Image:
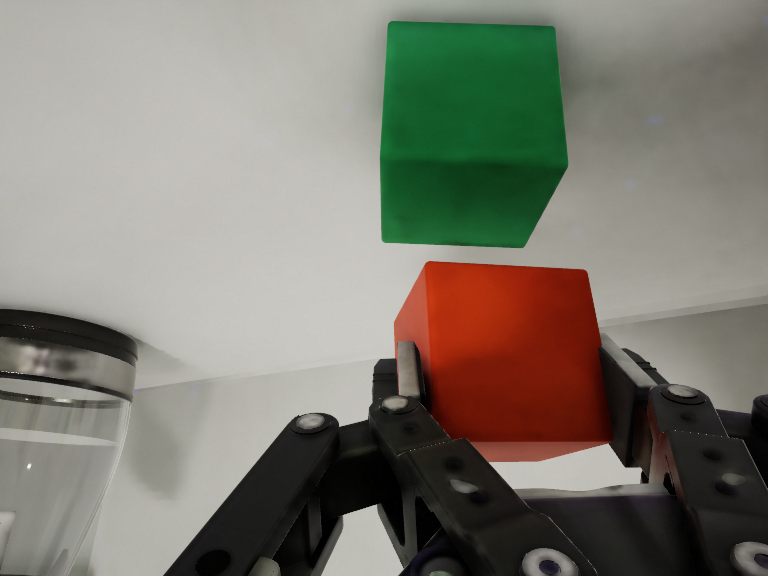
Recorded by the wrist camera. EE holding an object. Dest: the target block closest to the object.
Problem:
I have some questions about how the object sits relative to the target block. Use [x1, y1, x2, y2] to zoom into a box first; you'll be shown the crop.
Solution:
[300, 110, 710, 520]
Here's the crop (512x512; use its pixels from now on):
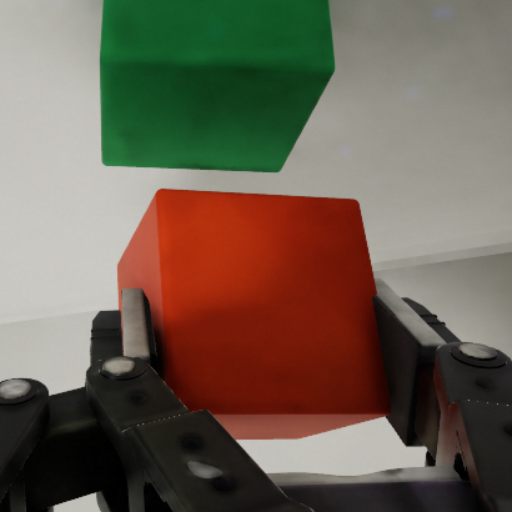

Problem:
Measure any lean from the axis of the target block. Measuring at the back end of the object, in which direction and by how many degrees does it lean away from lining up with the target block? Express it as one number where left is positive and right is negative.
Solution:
-5°

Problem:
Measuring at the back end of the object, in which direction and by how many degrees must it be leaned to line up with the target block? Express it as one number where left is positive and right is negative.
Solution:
+5°

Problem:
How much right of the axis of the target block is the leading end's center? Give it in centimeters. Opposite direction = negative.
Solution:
0.54

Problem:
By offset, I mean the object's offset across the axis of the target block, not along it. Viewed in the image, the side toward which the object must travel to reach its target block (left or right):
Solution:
Left

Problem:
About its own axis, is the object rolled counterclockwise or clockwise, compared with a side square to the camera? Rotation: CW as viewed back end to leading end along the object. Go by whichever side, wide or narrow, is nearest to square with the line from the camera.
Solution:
Clockwise

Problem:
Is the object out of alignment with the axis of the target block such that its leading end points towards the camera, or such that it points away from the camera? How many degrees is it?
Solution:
Away, 1°

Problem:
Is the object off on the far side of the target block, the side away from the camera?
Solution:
Yes

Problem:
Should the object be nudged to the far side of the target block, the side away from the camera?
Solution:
No

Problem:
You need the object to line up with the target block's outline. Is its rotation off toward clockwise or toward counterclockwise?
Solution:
It's off toward clockwise.

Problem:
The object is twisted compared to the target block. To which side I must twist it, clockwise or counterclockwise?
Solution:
Counterclockwise

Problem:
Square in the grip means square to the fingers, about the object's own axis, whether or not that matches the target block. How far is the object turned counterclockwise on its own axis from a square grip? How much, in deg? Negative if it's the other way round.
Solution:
-13

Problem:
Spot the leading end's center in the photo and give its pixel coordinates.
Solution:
(225, 233)

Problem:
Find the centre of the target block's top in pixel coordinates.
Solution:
(202, 126)

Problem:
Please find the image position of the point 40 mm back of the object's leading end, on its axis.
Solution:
(242, 387)

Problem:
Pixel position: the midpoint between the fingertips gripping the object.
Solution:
(246, 317)

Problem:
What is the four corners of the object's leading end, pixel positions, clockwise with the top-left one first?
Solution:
(156, 185), (360, 196), (276, 268), (115, 262)

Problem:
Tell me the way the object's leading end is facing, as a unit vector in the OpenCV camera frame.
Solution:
[-0.03, -0.91, 0.40]

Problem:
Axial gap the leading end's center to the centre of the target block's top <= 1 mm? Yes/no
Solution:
No

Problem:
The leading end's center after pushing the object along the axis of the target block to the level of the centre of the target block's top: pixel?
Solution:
(224, 169)

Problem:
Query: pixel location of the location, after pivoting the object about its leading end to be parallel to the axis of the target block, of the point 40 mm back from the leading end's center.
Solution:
(229, 388)
